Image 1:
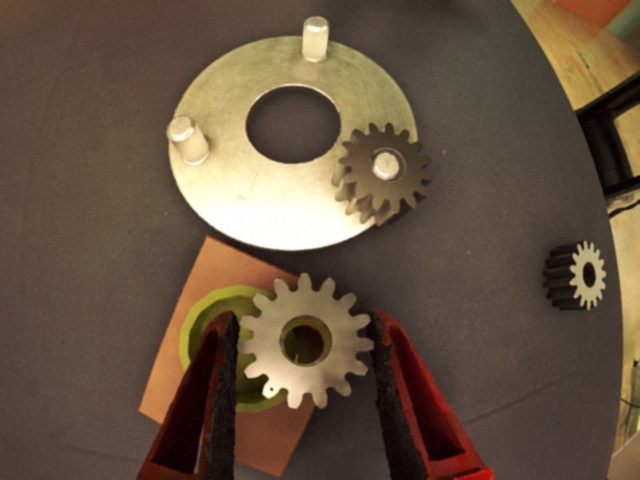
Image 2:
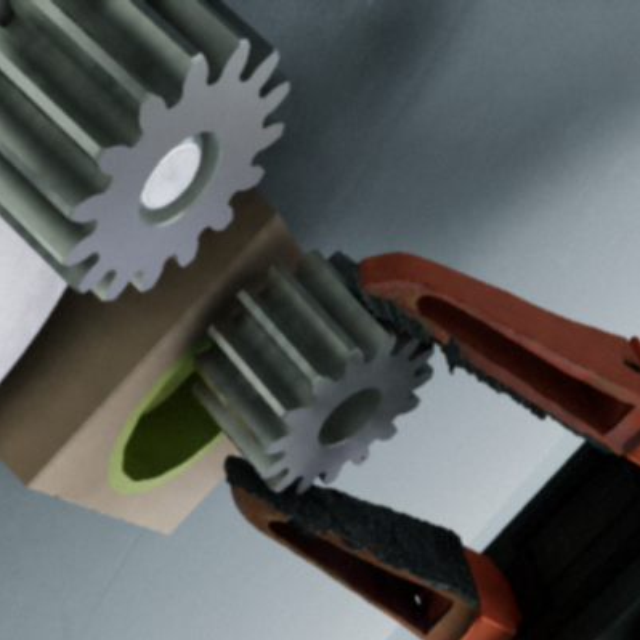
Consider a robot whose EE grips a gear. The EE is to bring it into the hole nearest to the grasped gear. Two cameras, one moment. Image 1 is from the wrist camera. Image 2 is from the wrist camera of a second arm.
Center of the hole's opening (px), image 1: (240, 351)
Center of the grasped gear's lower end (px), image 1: (303, 344)
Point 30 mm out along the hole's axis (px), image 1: (224, 367)
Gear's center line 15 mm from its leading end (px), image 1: (304, 342)
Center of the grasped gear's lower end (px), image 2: (276, 333)
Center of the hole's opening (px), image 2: (201, 403)
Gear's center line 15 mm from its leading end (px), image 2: (320, 383)
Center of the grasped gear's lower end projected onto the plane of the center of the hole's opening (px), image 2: (253, 312)
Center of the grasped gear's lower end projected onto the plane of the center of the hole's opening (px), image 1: (303, 342)
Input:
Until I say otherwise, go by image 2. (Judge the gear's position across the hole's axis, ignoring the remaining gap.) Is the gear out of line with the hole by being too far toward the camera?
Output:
Yes
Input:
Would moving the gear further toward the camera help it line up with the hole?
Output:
No
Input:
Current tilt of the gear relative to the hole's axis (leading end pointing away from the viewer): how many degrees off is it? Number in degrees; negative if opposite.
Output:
+11
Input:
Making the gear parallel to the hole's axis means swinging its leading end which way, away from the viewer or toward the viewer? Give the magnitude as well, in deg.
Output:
11° toward
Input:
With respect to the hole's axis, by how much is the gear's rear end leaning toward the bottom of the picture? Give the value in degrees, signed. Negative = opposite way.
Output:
+5
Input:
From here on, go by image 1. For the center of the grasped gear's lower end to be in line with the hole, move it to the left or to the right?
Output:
Left
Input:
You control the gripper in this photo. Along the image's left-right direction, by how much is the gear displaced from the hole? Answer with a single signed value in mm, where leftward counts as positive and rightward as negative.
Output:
-25 mm
